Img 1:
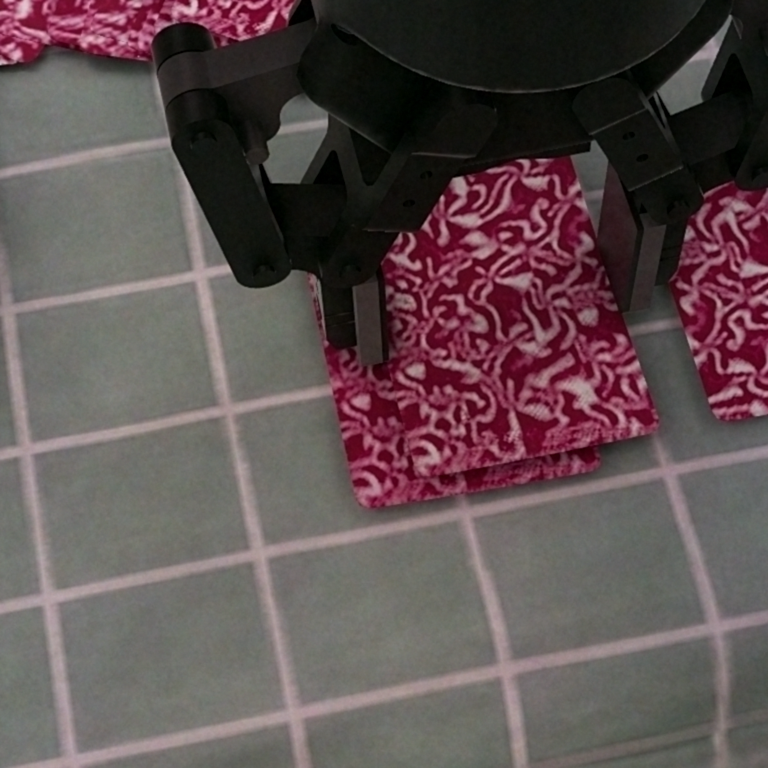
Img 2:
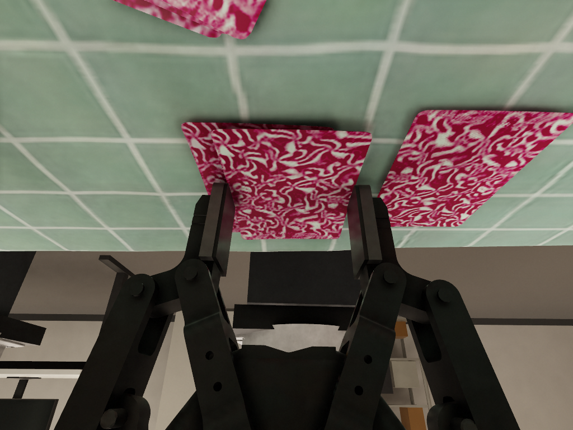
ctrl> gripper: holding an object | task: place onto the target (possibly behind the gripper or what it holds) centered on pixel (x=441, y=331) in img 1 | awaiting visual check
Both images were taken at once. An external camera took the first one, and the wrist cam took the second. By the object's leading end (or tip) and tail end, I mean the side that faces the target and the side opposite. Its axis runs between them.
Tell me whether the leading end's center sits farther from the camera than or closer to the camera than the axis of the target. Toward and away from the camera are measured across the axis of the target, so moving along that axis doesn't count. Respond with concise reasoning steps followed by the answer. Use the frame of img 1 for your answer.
Img 1: leading end at [493, 301], target at [441, 331]
Img 2: leading end at [291, 194], target at [264, 189]
Let g be the gap along the axis, d the offset away from img 1's camera, and s the offset to the right in img 1
s ≈ 11.7 mm
In img 1 it looks 7.6 mm out along the axis: 0.51 g + 0.86 d - 0.02 s = 7.6
In img 2 it looks 1.4 mm out along the axis: 0.83 g - 0.55 d + 0.11 s = 1.4
Solving: g = 4.4 mm, d = 6.5 mm
So: Farther
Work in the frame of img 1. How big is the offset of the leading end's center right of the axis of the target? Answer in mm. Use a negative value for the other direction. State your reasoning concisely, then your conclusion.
Leading end at [493, 301], target at [441, 331]
Gap along the axis ≈ 4.4 mm
Pushed straight on, it lands at [492, 311]
Its miss has a component of 49.4 px right
Scale that way ≈ 4.22 px/mm
Offset = 49.4 / 4.22 = 11.7 mm
So: 11.7
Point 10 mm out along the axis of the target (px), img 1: [443, 309]
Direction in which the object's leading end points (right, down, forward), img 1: [0.01, 0.49, 0.87]
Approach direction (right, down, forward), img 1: [0.00, 0.49, 0.87]
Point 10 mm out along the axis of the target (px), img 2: [263, 207]
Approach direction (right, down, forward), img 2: [0.01, -0.87, 0.49]
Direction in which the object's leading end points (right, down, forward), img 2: [0.02, -0.87, 0.50]
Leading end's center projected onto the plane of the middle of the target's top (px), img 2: [291, 186]
